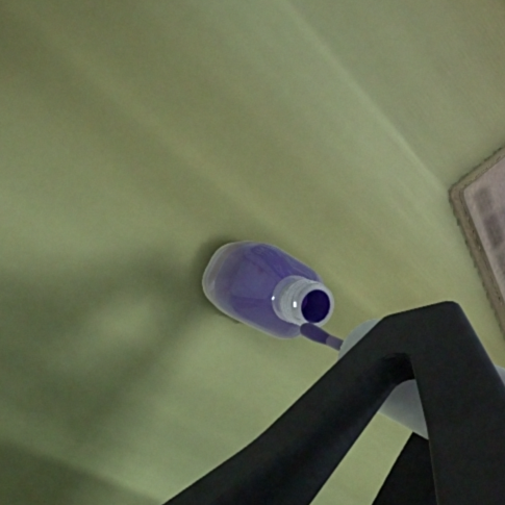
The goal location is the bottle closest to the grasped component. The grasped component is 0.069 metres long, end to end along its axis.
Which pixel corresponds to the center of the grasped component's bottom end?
(304, 328)
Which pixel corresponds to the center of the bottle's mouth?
(316, 306)
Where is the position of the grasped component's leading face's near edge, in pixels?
(298, 326)
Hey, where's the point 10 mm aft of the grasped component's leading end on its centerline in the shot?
(325, 338)
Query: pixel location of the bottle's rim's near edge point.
(302, 301)
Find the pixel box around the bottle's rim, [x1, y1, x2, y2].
[301, 289, 330, 322]
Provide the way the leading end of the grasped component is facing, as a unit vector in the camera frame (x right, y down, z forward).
[-0.53, -0.16, 0.83]
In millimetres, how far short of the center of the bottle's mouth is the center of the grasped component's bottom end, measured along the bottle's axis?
6 mm
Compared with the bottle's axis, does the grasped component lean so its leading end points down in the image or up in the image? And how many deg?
1° up
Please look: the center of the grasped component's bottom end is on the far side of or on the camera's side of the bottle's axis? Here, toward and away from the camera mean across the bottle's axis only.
camera's side
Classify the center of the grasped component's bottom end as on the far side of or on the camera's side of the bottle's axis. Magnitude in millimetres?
5 mm to the camera's side
